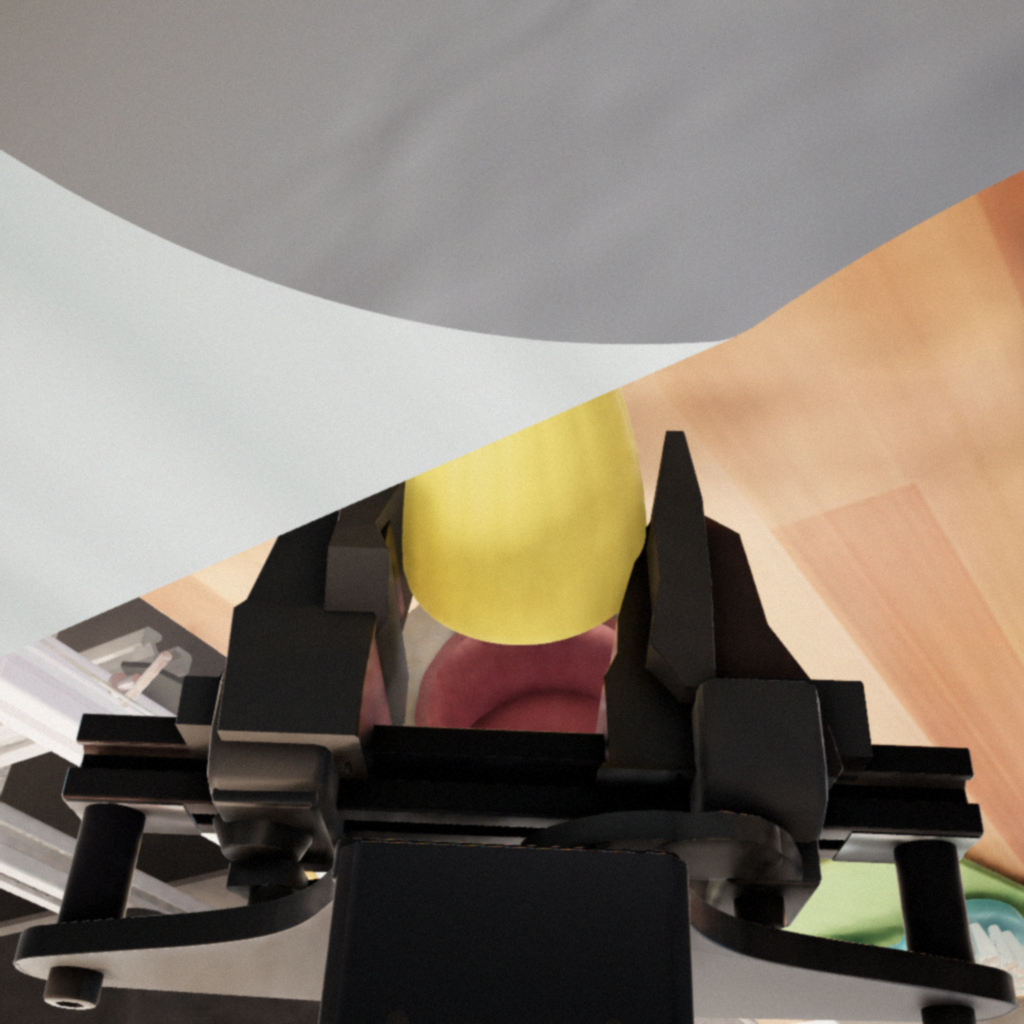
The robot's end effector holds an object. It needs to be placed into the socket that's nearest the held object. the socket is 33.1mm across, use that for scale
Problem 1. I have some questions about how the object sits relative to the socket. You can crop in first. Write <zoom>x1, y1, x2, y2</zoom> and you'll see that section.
<zoom>210, 380, 770, 940</zoom>
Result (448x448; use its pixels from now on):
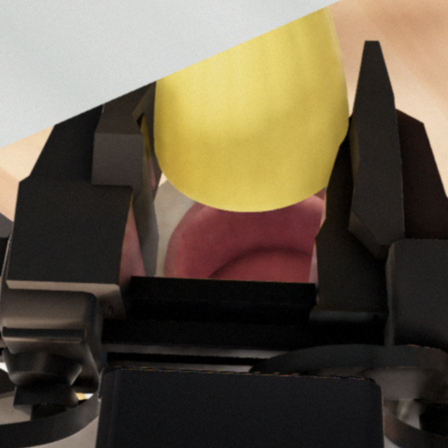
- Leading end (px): (252, 149)
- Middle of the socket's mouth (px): (265, 260)
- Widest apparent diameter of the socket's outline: 185 px
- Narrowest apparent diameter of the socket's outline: 161 px
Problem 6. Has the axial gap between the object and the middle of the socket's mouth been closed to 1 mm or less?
No
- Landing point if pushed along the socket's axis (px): (262, 242)
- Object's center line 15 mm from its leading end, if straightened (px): (246, 89)
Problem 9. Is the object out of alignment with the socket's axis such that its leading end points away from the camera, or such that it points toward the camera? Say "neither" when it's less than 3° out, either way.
Toward
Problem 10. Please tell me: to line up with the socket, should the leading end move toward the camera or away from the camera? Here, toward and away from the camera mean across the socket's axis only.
Toward
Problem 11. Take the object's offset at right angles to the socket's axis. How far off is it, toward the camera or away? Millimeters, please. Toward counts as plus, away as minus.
-3.8 mm
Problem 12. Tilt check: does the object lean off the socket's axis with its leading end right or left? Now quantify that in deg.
Left, 1°
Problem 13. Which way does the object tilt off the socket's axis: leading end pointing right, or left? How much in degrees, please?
Left, 1°
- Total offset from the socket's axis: 3.9 mm
